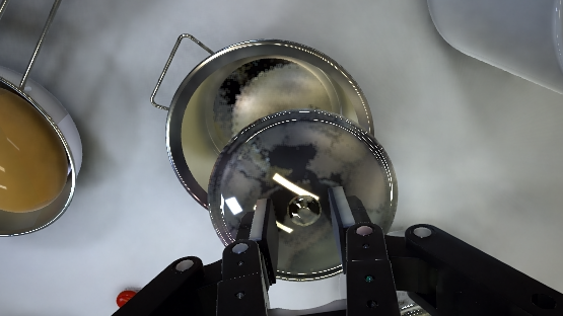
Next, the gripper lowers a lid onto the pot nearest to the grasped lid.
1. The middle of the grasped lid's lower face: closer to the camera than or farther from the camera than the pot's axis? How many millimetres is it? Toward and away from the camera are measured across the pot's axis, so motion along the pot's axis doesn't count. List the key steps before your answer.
Leading end at (303, 201), pot at (272, 146)
Gap along the axis ≈ 11.0 mm
Pushed straight on, it lands at (302, 190)
Its miss has a component of 44.2 px farther from the camera
Scale that way ≈ 1.78 px/mm
Offset = 44.2 / 1.78 = 24.8 mm
Answer: 24.8 mm farther

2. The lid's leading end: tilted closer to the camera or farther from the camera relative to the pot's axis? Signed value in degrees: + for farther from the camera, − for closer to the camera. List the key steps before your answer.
If it were straight, the lid would be seen about 33° from end-on
It's seen about 26° from end-on
Its tail end leans 33 - 26 = 7° closer to the camera, so its leading end points farther from the camera
Answer: 7

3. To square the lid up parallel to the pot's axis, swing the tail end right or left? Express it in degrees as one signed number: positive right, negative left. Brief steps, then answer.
Leading end at (303, 201)
10 mm back along its center line: (304, 211)
If it were straight, that would be at (304, 213)
The difference has a component of 0.3 px left
At about 2.17 px/mm, that's 0.3 / 2.17 = 0.1 mm
Its tail end leans asin(0.1 / 10) = 1° that way, so its leading end points right
Answer: 1

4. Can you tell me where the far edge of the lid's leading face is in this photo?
(305, 279)

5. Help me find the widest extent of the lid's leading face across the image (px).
189

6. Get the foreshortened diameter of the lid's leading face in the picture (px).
171

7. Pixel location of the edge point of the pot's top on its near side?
(265, 38)

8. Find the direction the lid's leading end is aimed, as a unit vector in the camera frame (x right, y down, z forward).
[-0.04, -0.35, 0.94]

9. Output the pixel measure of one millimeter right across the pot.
2.1
